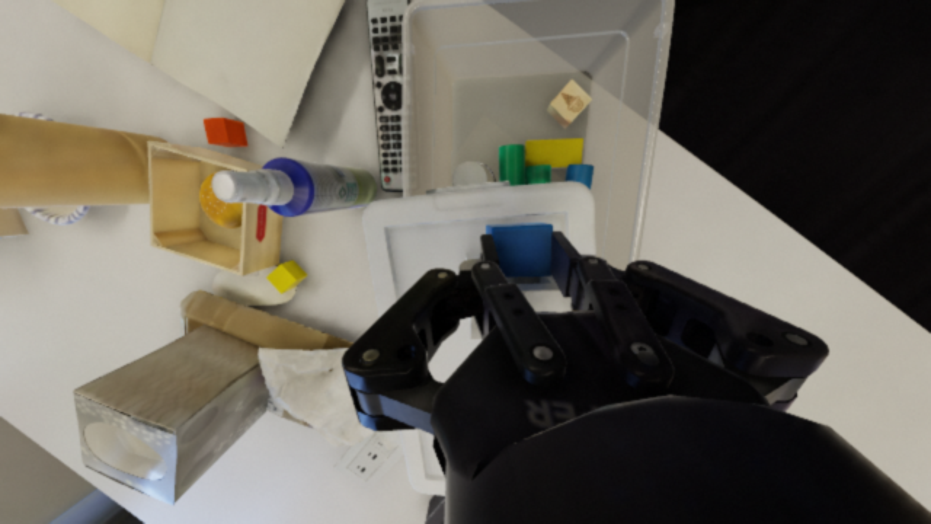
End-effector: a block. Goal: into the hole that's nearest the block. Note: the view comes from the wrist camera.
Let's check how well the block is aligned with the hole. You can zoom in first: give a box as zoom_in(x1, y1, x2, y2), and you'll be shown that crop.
zoom_in(420, 180, 570, 330)
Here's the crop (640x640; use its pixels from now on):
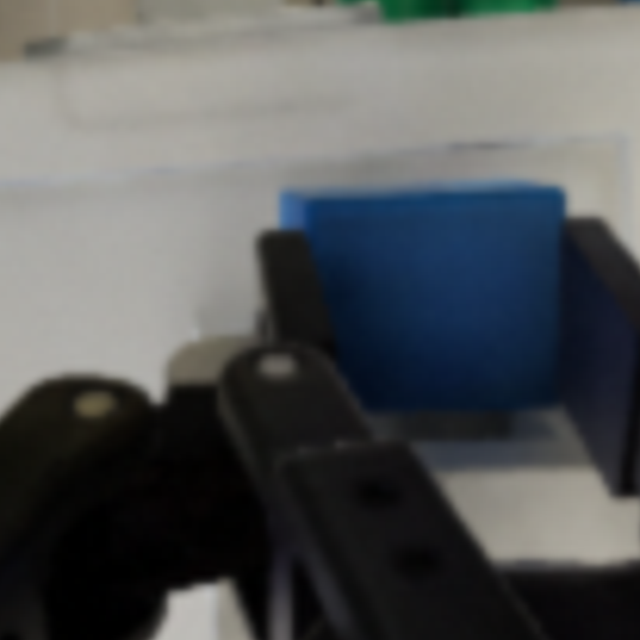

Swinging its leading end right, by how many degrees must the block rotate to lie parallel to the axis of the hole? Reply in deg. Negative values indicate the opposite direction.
-1

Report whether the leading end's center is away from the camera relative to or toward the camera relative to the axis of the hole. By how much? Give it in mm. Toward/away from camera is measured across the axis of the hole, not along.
Can't tell exactly from this view: somewhere between 4 mm toward and 9 mm away. A closer look or another angle would help.

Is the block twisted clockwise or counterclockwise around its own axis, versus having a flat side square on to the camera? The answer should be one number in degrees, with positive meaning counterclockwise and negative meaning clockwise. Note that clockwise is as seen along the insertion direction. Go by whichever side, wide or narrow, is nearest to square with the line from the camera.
+11

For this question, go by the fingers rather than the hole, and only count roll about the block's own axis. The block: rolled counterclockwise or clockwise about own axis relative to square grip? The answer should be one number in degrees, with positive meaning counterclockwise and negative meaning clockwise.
+1

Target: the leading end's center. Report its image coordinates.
(415, 399)

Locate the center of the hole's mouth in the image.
(411, 421)

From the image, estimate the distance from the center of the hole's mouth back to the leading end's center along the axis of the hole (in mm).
3 mm

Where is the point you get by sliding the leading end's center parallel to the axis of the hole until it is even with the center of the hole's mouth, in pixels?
(414, 418)

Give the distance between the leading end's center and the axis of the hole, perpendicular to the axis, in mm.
2 mm
